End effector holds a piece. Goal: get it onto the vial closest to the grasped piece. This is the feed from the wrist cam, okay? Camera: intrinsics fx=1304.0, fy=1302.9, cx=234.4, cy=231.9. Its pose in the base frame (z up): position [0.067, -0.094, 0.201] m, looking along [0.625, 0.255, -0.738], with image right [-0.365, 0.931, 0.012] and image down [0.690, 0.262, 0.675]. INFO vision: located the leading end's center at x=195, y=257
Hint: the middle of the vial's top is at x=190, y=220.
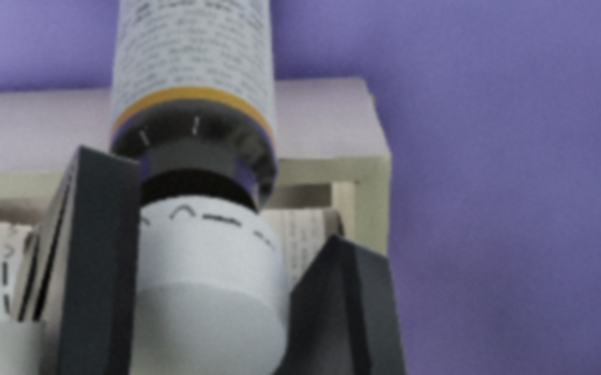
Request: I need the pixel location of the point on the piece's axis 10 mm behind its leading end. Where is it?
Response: x=193, y=321

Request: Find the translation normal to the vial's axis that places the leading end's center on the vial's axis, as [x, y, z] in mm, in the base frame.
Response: [9.4, 2.6, 0.0]

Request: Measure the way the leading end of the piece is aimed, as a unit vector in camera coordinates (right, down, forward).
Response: [0.00, -0.72, 0.70]

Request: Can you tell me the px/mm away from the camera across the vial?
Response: 5.6

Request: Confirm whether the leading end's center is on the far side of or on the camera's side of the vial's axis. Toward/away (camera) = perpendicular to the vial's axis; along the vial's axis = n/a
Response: Camera's side

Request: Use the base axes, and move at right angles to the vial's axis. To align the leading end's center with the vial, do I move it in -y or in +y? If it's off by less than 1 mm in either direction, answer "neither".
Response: +y

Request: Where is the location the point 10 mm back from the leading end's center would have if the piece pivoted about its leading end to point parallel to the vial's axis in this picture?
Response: x=194, y=318

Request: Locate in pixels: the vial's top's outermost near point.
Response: x=191, y=167

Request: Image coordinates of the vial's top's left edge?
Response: x=121, y=219

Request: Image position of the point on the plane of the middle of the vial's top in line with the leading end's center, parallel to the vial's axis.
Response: x=196, y=164

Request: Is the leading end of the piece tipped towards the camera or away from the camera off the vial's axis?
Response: Towards

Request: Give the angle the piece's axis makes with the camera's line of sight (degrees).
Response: 46.8°
